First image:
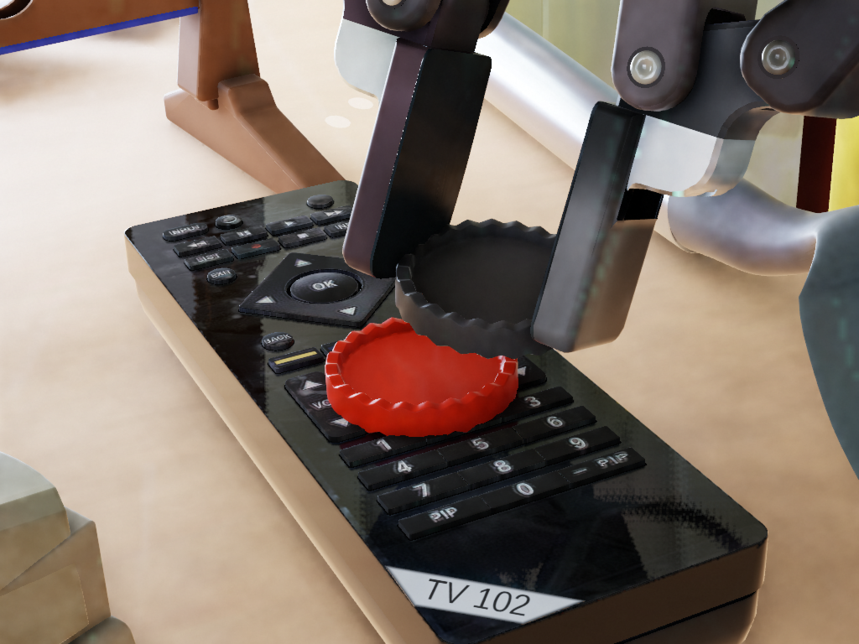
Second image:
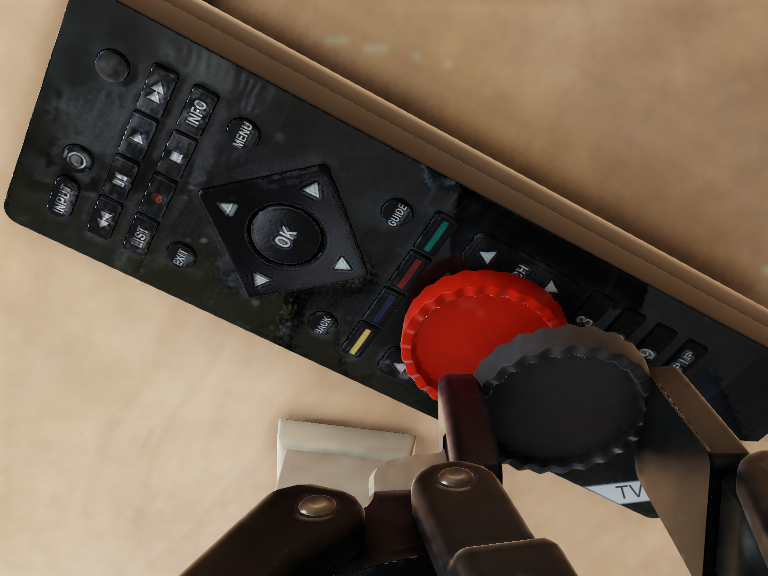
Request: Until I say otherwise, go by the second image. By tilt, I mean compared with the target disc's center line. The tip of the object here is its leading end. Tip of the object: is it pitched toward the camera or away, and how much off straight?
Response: Toward, 3°
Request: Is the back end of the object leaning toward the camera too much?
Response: No
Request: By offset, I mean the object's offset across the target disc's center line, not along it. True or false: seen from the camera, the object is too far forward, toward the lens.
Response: True
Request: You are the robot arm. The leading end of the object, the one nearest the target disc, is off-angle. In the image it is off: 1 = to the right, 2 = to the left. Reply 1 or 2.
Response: 2
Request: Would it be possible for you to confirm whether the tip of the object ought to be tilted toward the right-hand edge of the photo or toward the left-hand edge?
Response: It ought to be tilted toward the right-hand edge.
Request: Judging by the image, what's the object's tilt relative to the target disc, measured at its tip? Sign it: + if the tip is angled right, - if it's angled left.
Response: -7°
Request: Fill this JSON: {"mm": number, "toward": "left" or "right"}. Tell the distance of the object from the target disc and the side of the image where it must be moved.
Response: {"mm": 13.3, "toward": "left"}
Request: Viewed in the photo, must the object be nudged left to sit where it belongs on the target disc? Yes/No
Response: Yes
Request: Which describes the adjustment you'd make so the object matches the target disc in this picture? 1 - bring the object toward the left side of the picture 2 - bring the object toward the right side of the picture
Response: 1
